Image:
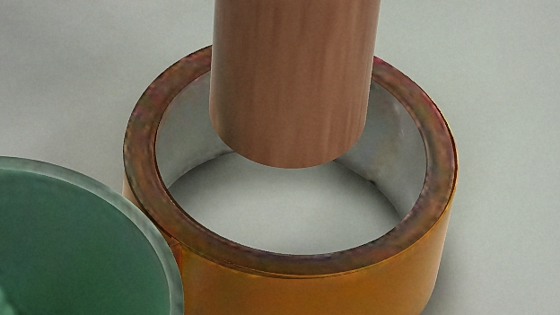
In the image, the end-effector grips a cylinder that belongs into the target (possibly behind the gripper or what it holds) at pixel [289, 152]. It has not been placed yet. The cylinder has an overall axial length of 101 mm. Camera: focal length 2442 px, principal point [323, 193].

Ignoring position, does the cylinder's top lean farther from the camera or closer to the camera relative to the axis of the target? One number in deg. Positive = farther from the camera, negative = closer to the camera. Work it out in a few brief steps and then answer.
Leading end at [287, 112]
30 mm back along its center line: [294, 34]
If it were straight, that would be at [296, 33]
The difference has a component of 1.1 px closer to the camera
At about 2.61 px/mm, that's 1.1 / 2.61 = 0.4 mm
Its top leans asin(0.4 / 30) = 1° that way, so its leading end points farther from the camera
Answer: -1
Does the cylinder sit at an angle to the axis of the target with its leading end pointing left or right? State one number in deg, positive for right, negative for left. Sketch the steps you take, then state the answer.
Leading end at [287, 112]
30 mm back along its center line: [294, 34]
If it were straight, that would be at [296, 33]
The difference has a component of 2.2 px left
At about 3.78 px/mm, that's 2.2 / 3.78 = 0.6 mm
Its top leans asin(0.6 / 30) = 1° that way, so its leading end points right
Answer: 1
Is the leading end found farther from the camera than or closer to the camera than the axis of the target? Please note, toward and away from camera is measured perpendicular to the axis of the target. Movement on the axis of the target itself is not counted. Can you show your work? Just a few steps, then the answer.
Leading end at [287, 112], target at [289, 152]
Gap along the axis ≈ 21.0 mm
Pushed straight in, it lands at [281, 164]
Its miss has a component of 13.0 px closer to the camera
Scale that way ≈ 2.58 px/mm
Offset = 13.0 / 2.58 = 5.0 mm
Answer: closer
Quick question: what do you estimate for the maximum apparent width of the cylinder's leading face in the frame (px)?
157 px
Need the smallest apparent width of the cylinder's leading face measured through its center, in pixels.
113 px
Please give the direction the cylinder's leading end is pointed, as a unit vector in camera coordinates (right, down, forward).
[-0.07, 0.67, 0.74]
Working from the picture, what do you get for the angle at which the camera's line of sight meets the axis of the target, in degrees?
44°
